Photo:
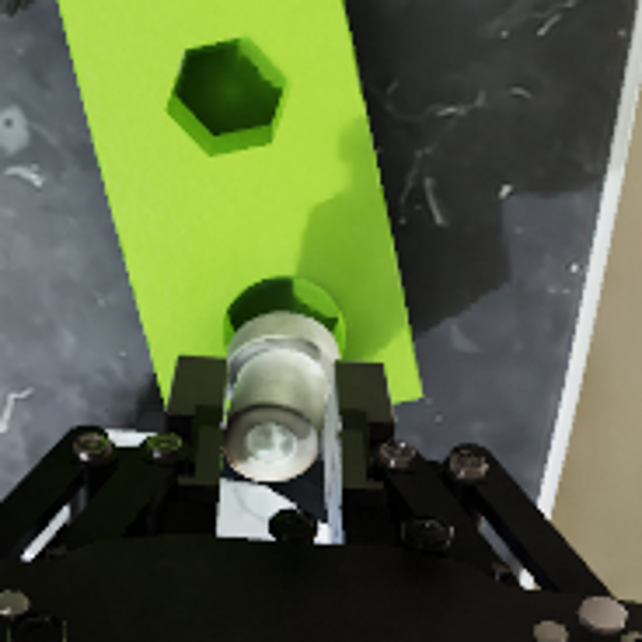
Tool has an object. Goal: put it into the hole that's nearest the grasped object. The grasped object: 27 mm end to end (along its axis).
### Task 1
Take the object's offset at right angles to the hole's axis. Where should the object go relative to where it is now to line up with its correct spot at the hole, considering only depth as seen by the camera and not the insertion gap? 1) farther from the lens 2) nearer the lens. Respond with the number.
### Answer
2
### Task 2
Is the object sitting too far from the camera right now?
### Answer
Yes
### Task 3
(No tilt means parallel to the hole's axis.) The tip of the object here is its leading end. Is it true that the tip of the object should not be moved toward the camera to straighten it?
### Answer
Yes
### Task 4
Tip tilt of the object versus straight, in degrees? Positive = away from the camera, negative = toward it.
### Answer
-10.2°
